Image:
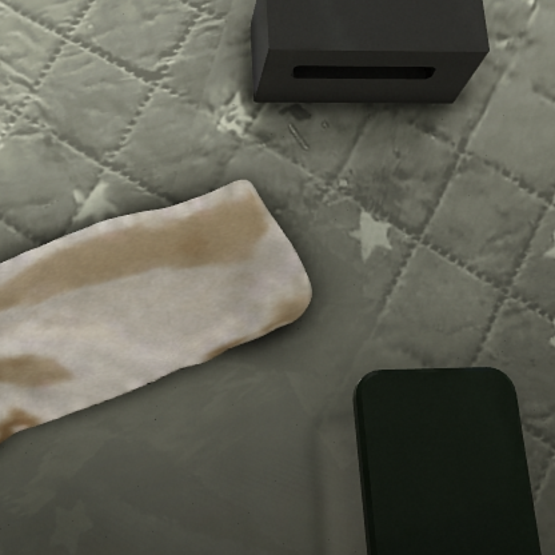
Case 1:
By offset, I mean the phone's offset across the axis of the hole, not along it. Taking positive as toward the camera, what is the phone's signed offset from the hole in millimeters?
+19.9 mm

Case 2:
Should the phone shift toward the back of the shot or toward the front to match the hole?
Toward the back

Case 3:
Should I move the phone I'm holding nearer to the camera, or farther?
I should move it farther.

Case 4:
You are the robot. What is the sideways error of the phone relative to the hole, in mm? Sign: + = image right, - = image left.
+17.1 mm

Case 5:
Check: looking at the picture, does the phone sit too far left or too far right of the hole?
Too far right
